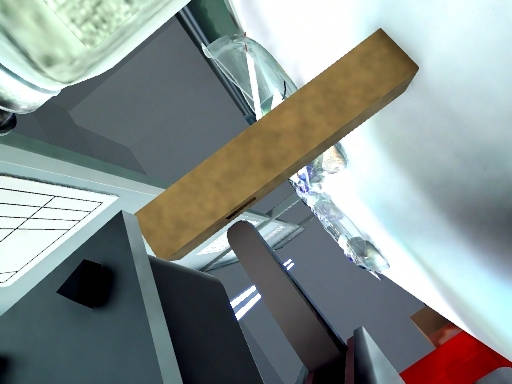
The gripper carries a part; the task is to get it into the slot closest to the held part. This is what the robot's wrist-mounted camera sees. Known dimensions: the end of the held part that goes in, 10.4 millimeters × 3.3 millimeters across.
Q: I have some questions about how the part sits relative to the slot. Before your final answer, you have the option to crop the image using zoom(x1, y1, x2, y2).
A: zoom(170, 170, 330, 330)
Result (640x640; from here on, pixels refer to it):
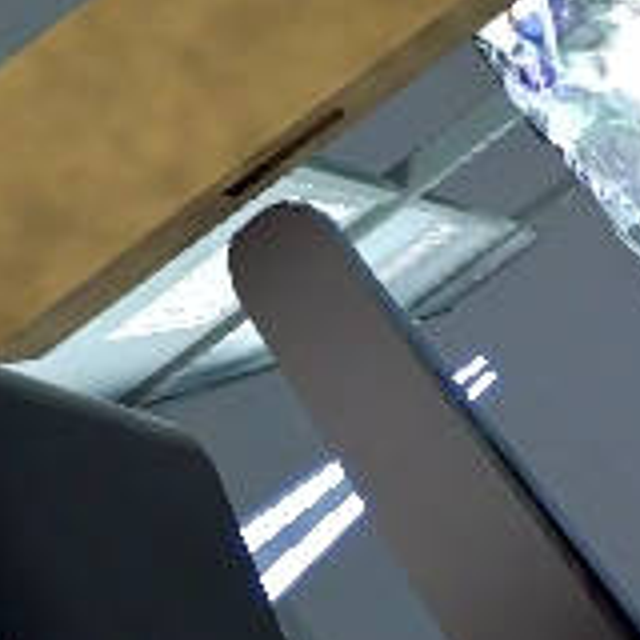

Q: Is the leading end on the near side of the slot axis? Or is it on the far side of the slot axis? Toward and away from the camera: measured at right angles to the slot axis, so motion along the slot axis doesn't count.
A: Far side

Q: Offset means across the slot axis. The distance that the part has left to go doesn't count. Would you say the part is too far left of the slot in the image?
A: Yes

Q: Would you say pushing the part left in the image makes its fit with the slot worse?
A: Yes

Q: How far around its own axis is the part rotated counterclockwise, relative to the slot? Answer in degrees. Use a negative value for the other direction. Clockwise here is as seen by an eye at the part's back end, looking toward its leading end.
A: 20

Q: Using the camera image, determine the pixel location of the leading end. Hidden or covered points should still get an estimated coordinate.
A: (257, 217)

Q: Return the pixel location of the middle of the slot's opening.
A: (285, 153)

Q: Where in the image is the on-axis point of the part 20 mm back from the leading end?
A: (400, 422)

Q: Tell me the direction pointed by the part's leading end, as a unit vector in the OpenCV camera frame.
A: [-0.58, -0.78, 0.23]

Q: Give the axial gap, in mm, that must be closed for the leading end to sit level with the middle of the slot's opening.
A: 2.5 mm

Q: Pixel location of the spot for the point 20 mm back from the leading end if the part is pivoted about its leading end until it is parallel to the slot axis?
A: (401, 422)

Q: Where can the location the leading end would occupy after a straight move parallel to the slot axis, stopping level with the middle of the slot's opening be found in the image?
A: (240, 193)

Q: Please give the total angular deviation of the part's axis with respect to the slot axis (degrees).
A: 1
